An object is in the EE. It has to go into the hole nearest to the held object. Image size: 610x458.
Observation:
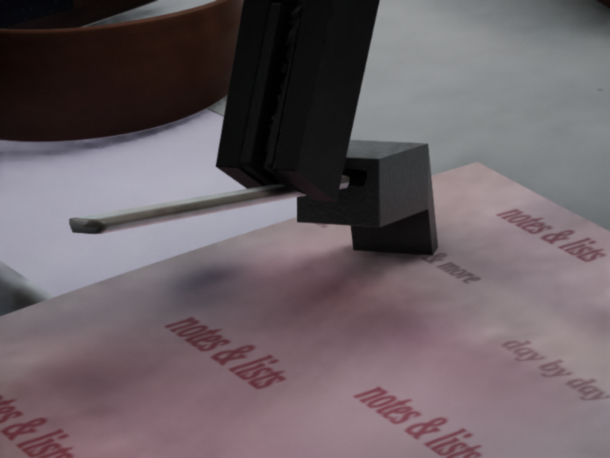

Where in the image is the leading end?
x=340, y=180
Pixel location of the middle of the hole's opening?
x=351, y=177
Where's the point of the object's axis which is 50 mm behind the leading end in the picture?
x=262, y=194
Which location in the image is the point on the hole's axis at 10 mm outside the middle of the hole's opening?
x=337, y=181
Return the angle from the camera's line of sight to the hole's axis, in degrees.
24 deg
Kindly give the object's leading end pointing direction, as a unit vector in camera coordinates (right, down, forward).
[0.42, -0.09, 0.90]
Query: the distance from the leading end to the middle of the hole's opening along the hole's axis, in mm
6 mm
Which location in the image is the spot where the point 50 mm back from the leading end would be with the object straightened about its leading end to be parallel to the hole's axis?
x=265, y=205
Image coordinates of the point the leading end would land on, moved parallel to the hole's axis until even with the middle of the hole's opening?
x=349, y=178
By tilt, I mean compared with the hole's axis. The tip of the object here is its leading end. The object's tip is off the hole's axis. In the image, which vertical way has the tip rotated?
Down
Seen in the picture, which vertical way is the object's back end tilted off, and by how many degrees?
Up, 3°
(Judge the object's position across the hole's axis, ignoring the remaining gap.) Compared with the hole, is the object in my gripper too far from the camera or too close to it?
It's too far from the camera.
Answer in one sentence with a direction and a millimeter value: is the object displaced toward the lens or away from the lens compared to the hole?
It is displaced 1 mm away from the lens.
